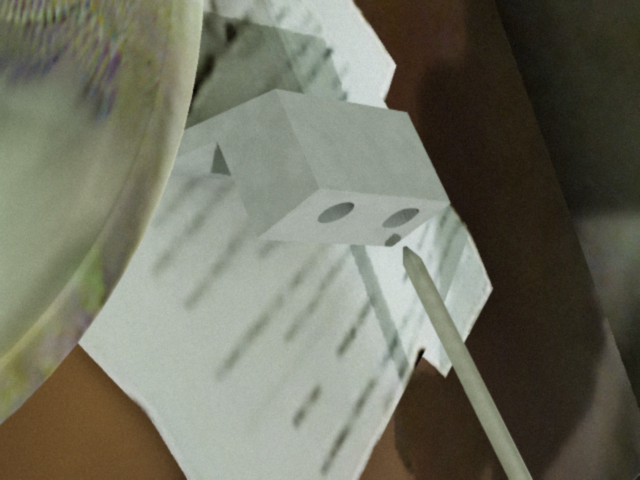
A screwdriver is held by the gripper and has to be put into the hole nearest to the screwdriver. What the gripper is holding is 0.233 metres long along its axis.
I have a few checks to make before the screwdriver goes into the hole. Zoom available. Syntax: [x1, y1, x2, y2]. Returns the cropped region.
[340, 150, 480, 290]
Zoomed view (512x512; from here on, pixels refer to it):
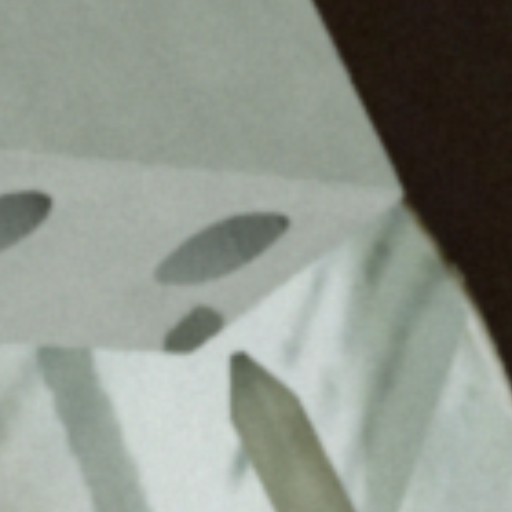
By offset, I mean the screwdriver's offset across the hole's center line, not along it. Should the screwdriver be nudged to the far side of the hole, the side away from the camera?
No
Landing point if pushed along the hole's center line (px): (200, 276)
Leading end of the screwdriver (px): (236, 353)
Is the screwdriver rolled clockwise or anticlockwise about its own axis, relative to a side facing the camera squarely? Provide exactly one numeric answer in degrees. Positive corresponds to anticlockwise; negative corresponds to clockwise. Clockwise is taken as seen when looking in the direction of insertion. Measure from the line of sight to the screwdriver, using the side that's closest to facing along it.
+32
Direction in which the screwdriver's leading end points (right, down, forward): [-0.40, -0.84, 0.37]
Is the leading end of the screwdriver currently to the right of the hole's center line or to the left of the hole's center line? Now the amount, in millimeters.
Left, 2 mm
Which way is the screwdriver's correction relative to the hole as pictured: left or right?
Right
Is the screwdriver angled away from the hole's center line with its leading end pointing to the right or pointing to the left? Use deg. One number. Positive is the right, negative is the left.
-2
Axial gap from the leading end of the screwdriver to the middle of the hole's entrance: 7 mm
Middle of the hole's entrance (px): (221, 249)
